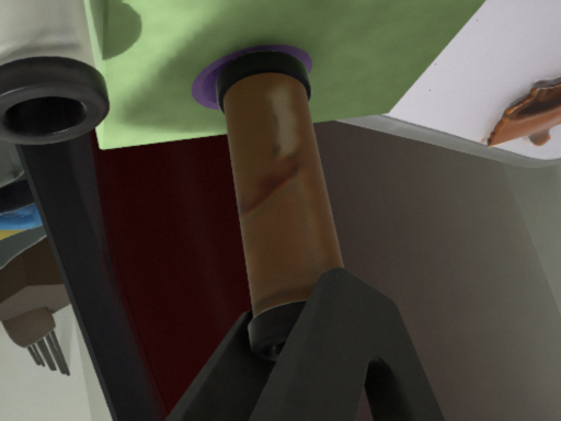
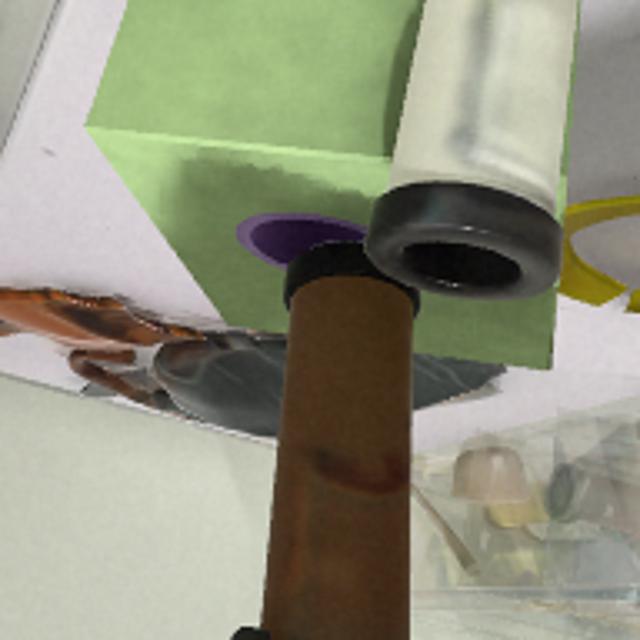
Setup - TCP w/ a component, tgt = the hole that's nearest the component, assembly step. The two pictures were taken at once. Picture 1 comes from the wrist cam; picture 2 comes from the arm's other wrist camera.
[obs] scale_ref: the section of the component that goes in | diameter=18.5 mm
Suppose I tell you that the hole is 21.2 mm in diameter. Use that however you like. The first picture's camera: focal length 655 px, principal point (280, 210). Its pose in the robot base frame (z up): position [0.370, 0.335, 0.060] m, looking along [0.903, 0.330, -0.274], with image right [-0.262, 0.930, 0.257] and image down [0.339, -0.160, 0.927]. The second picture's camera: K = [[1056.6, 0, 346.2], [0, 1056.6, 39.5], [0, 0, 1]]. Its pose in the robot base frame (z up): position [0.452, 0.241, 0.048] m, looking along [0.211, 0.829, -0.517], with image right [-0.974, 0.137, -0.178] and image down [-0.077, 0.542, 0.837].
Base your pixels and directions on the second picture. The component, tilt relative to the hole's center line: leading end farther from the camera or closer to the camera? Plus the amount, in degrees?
Farther, 12 degrees

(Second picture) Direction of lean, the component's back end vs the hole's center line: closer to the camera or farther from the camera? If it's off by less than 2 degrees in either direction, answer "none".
Closer

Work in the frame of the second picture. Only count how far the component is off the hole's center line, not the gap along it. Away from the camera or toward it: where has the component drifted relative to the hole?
Toward it

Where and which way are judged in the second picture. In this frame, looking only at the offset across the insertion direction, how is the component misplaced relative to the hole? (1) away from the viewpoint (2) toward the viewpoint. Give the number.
2

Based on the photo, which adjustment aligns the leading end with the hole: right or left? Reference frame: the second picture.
Left

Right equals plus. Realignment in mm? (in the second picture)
-4 mm

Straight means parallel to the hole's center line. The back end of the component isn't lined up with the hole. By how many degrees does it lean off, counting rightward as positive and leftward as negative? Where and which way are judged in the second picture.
+6°
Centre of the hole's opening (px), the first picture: (252, 79)
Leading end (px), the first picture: (262, 80)
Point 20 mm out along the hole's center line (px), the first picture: (277, 168)
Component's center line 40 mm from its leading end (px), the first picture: (287, 267)
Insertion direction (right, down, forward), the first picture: [-0.26, -0.93, 0.27]
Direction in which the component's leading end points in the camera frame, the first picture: [-0.12, -0.88, 0.46]
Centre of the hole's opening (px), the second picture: (325, 250)
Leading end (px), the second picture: (353, 275)
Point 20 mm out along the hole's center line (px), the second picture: (295, 397)
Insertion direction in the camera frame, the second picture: [0.18, -0.84, 0.52]
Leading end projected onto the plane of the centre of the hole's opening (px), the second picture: (357, 255)
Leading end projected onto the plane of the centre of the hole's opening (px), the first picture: (258, 68)
